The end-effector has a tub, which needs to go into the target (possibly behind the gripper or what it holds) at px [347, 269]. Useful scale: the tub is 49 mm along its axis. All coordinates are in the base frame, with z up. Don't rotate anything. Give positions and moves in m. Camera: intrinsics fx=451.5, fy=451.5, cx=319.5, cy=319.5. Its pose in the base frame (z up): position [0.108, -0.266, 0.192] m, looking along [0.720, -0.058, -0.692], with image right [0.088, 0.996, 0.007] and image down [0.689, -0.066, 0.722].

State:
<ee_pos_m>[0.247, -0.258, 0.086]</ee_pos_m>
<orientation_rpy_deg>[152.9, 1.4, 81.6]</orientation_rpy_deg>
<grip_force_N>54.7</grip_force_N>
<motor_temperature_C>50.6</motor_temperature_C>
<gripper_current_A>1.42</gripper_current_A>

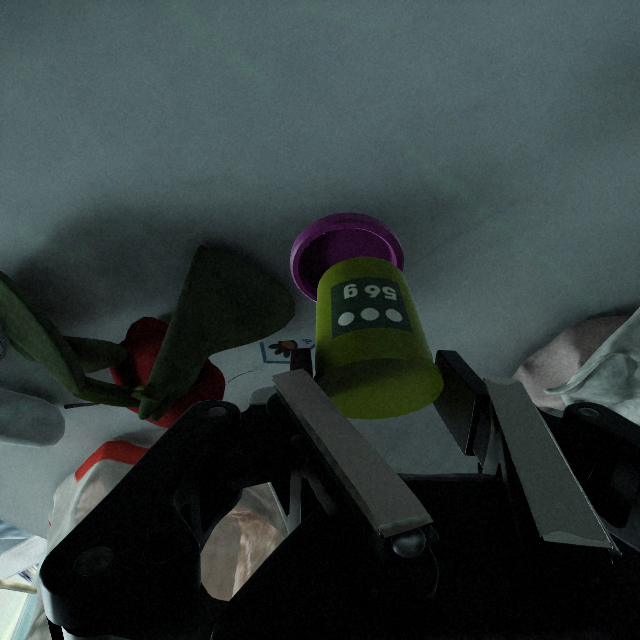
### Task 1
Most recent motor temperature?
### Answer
50.6 C
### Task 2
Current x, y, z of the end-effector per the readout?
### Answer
[0.247, -0.258, 0.086]
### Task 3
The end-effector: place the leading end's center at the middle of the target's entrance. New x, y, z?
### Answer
[0.247, -0.263, 0.074]
